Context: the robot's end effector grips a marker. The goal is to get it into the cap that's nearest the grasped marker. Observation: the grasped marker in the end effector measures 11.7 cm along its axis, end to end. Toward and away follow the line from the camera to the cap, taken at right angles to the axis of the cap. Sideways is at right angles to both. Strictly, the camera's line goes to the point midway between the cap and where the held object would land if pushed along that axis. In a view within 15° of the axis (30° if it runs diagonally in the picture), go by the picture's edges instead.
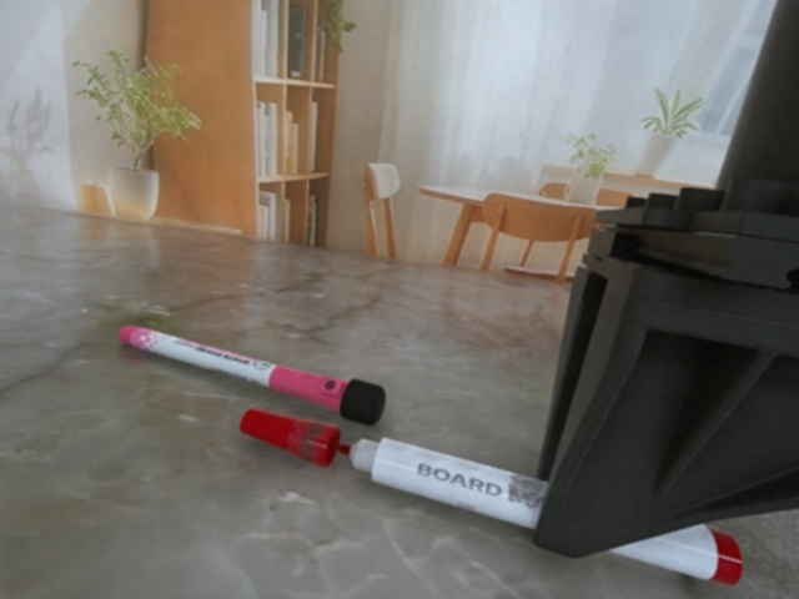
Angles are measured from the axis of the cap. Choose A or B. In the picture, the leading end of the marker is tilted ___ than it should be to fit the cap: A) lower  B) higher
A
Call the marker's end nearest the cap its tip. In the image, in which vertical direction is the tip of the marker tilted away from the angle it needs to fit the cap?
Down
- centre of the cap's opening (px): (332, 447)
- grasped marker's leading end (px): (337, 447)
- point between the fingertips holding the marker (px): (552, 528)
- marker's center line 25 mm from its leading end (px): (407, 467)
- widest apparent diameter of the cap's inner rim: 40 px
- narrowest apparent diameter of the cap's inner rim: 11 px
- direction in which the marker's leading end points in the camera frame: [-0.96, -0.18, 0.22]
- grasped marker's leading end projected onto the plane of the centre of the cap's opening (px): (333, 446)
